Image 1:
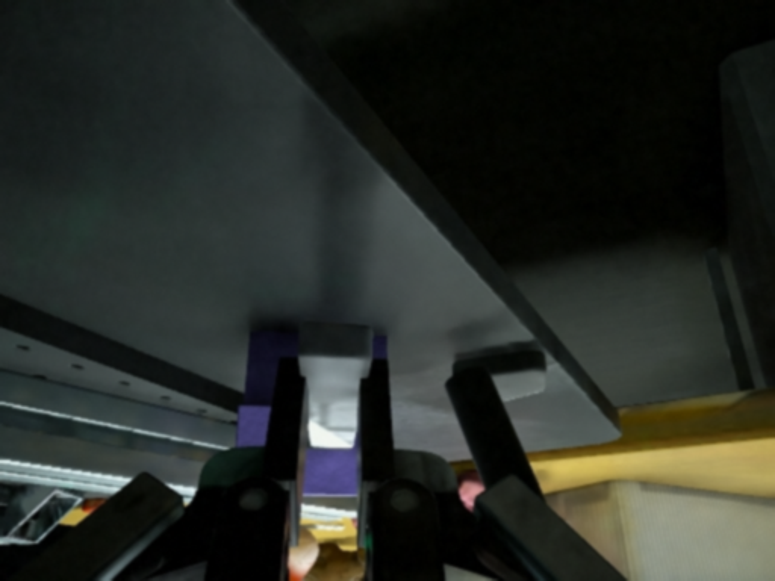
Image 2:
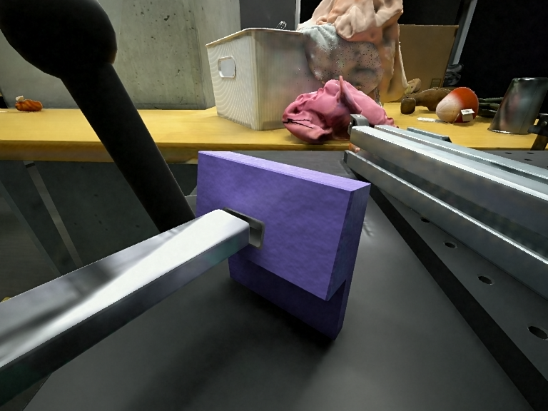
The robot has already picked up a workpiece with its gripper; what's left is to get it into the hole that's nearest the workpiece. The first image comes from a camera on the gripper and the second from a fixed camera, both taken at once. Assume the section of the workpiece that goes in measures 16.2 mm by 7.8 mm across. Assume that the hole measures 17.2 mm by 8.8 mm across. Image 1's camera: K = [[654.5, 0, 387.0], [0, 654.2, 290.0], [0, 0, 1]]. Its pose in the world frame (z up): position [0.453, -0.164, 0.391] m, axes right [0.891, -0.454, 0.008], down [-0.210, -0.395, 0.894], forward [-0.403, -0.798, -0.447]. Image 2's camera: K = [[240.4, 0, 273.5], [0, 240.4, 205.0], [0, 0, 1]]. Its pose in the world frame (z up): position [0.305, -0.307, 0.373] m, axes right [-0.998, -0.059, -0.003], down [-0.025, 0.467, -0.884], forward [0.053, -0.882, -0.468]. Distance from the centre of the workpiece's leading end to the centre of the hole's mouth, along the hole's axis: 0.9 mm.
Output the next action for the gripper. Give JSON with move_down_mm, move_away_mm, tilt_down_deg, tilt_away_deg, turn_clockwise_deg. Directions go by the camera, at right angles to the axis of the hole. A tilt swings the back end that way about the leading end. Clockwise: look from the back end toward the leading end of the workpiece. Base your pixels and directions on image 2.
{"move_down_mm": 1.7, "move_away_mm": -1.7, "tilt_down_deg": -7, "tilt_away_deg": -4, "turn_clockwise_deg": 0}

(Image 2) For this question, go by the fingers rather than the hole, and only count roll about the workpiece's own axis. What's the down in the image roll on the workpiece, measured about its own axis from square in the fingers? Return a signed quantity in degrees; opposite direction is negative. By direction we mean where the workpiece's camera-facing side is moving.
0
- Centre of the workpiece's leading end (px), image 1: (332, 437)
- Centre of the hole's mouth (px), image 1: (326, 436)
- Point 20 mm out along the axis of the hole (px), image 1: (327, 435)
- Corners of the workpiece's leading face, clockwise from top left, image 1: (312, 426), (353, 427), (352, 448), (311, 447)
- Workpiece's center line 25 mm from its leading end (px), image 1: (333, 425)
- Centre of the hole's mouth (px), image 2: (241, 227)
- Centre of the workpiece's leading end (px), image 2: (235, 224)
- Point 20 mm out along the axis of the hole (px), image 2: (192, 245)
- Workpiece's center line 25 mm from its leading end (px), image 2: (169, 259)
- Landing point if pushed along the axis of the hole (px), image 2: (236, 223)
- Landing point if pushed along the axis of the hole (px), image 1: (332, 437)
